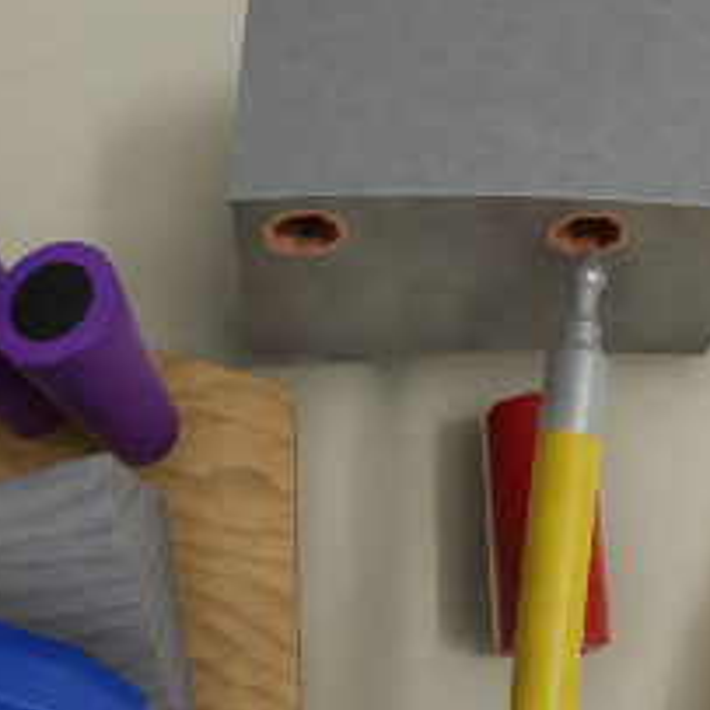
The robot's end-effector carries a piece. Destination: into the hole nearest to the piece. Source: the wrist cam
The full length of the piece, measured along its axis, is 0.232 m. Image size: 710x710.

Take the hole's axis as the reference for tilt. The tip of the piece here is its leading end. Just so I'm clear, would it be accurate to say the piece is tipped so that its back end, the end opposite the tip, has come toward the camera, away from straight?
No

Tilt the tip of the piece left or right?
Left

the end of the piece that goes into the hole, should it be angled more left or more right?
left

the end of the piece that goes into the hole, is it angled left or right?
right
